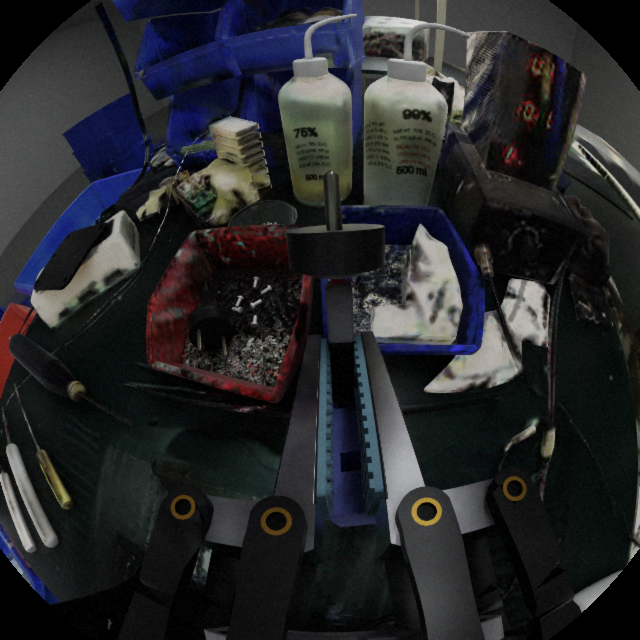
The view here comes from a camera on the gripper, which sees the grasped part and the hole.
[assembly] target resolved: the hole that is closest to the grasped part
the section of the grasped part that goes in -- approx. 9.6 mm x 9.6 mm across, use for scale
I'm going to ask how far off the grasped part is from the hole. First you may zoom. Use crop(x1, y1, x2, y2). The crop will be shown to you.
crop(280, 330, 400, 450)
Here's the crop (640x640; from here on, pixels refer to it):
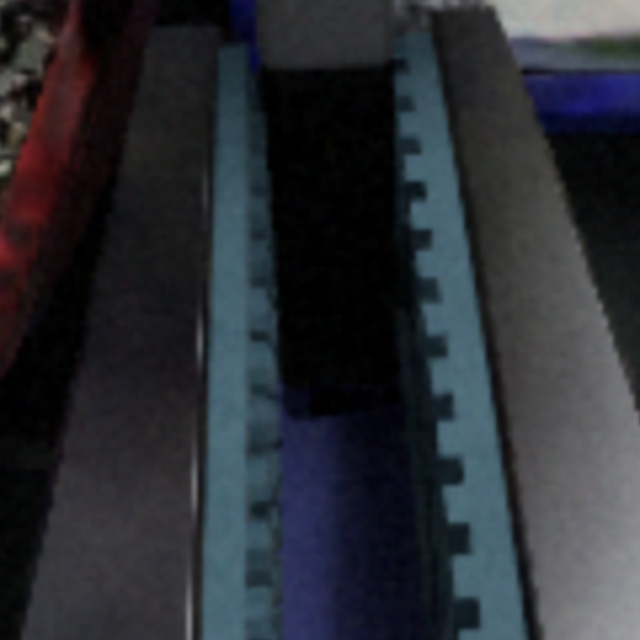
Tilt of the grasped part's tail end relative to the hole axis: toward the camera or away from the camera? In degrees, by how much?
away, 13 degrees
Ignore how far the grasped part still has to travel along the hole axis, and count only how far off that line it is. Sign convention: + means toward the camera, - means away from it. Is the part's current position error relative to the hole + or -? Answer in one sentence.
The error is +.
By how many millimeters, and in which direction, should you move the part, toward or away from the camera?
2.1 mm away from the camera
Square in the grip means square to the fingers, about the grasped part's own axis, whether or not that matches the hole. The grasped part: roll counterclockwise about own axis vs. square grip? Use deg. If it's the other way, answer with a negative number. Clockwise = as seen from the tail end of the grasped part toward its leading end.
-2
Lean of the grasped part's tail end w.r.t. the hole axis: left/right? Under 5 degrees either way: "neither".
right
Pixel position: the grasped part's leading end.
(339, 354)
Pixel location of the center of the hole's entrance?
(348, 355)
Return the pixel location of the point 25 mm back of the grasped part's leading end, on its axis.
(328, 81)
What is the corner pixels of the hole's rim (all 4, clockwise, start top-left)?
(278, 312), (409, 289), (424, 400), (284, 423)
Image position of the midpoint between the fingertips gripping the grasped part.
(331, 173)
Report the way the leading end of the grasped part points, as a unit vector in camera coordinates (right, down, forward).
[0.08, 0.91, 0.40]
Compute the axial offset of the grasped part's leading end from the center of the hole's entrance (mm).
3.5 mm
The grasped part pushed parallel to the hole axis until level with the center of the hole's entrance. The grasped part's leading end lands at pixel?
(347, 378)
